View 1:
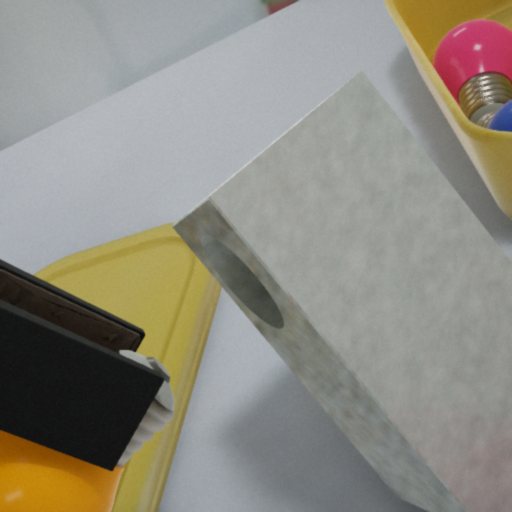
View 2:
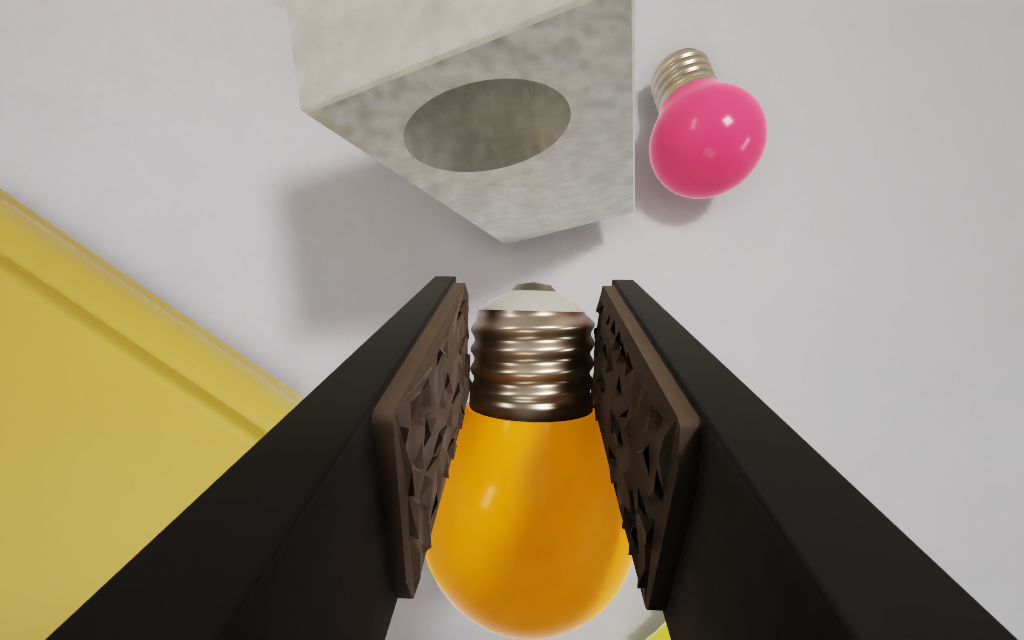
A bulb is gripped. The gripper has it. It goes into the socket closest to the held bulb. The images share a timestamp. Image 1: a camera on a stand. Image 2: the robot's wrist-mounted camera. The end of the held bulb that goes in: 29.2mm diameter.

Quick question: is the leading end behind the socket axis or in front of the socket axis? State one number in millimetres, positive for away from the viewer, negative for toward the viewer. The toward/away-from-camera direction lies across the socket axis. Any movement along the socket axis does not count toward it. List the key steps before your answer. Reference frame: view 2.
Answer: View 2: leading end at (533, 282), socket at (488, 134)
View 1: leading end at (163, 365), socket at (241, 282)
Let g be the gap along the axis, d the offset away from view 2's camera, and s the offset to the right in view 2
s ≈ 3.8 mm
In view 2 it looks 28.3 mm out along the axis: 0.88 g + 0.47 d - 0.01 s = 28.3
In view 1 it looks 2.8 mm across the axis (down is positive): 0.94 d + 0.34 s = 2.8
Solving: g = 31.3 mm, d = 1.6 mm
Answer: 1.6

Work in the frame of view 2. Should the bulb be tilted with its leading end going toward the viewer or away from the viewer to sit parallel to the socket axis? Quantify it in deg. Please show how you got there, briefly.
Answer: If it were straight, the bulb would be seen about 81° from end-on
It's seen about 86° from end-on
Its rear end leans 86 - 81 = 5° away from the viewer, so its leading end points toward the viewer
Answer: Away, 5 deg

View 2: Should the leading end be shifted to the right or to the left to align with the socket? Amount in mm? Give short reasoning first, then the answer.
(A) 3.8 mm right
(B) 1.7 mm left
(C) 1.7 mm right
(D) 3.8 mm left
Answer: Leading end at (533, 282), socket at (488, 134)
Gap along the axis ≈ 31.3 mm
Pushed straight in, it lands at (507, 134)
Its miss has a component of 18.5 px to the right
Scale that way ≈ 4.88 px/mm
Offset = 18.5 / 4.88 = 3.8 mm
Answer: D

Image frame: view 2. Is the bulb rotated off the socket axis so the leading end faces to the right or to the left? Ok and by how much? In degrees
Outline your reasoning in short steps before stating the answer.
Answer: Leading end at (533, 282)
50 mm back along its center line: (527, 527)
If it were straight, that would be at (579, 534)
The difference has a component of 50.5 px to the left
At about 5.03 px/mm, that's 50.5 / 5.03 = 10.0 mm
Its rear end leans asin(10.0 / 50) = 12° that way, so its leading end points to the right
Answer: Right, 12 deg
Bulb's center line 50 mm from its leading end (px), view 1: (19, 494)
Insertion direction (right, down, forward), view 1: [0.73, -0.63, 0.26]
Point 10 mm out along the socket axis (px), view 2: (496, 181)
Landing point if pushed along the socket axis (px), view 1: (250, 288)
